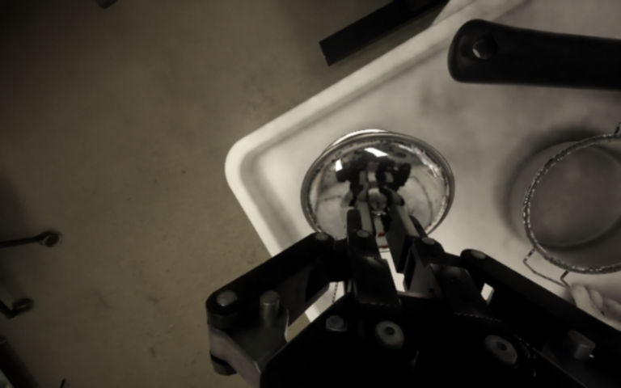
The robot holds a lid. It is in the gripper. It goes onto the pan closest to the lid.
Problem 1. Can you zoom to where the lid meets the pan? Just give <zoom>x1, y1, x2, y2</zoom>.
<zoom>250, 40, 480, 270</zoom>
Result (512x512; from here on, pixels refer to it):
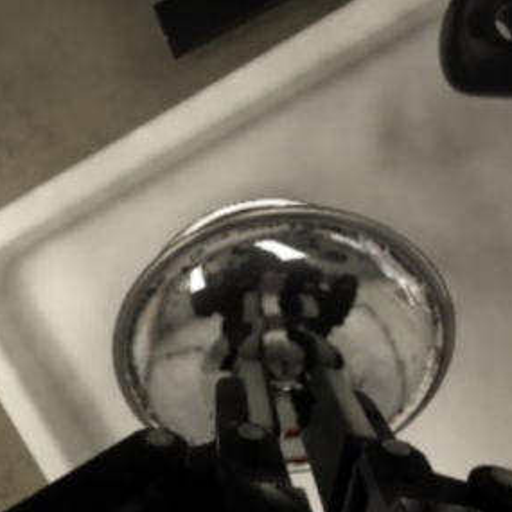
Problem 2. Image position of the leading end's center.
(276, 357)
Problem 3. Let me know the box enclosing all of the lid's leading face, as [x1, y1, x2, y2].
[113, 203, 452, 470]
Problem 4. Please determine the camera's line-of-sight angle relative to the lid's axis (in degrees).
38 degrees
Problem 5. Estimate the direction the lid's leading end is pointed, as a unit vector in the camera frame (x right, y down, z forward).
[0.08, -0.59, 0.80]
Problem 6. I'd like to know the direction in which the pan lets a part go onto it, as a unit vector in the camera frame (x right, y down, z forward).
[0.14, -0.20, 0.97]
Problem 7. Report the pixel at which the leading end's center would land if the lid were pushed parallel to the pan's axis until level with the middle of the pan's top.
(266, 330)
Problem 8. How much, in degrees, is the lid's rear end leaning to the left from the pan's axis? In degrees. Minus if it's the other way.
-3
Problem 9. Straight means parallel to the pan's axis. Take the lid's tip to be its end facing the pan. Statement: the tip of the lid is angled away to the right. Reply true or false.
false
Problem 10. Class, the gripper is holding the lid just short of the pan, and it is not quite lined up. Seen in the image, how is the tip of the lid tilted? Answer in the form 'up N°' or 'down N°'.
up 24°
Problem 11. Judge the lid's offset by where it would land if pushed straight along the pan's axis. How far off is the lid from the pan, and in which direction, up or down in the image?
3 mm up
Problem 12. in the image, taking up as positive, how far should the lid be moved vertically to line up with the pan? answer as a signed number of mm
-3 mm
